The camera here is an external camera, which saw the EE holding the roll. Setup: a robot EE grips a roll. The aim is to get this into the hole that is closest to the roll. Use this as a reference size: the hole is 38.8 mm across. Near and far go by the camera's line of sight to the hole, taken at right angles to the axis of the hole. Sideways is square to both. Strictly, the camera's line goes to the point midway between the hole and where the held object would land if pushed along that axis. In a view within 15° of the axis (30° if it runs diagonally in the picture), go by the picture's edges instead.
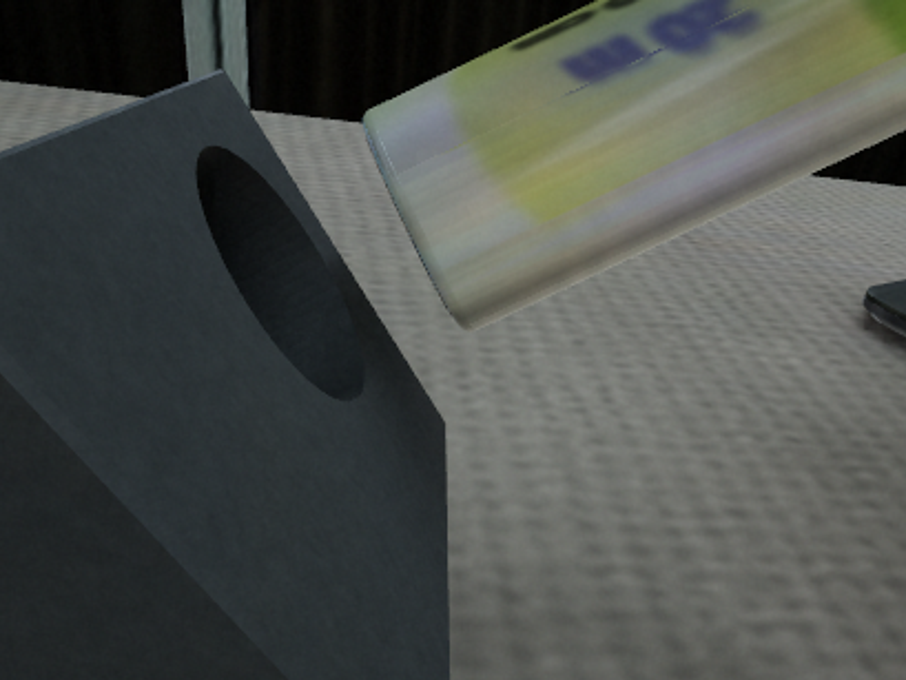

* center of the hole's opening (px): [290, 276]
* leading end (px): [412, 230]
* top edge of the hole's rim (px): [214, 145]
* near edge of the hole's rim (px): [244, 299]
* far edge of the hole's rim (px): [323, 260]
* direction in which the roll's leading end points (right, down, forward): [-0.91, 0.42, 0.03]
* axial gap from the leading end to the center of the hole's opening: 15 mm
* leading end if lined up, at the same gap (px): [385, 227]
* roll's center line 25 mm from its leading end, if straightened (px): [550, 158]
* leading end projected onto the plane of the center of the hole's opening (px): [331, 272]

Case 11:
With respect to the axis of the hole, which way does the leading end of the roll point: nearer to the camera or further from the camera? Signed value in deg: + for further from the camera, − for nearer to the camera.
-6

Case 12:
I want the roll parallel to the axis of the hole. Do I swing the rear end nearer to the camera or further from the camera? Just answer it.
nearer

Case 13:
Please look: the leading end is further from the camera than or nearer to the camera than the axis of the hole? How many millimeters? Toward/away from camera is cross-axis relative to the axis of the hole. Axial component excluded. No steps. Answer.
further, 20 mm

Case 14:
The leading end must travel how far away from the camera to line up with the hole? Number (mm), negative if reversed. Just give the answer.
-20

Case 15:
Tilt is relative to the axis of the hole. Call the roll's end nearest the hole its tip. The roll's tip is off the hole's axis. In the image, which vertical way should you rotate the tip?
Down

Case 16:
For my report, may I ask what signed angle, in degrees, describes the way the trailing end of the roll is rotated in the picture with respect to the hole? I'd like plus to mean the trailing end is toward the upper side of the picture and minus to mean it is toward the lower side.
-2°
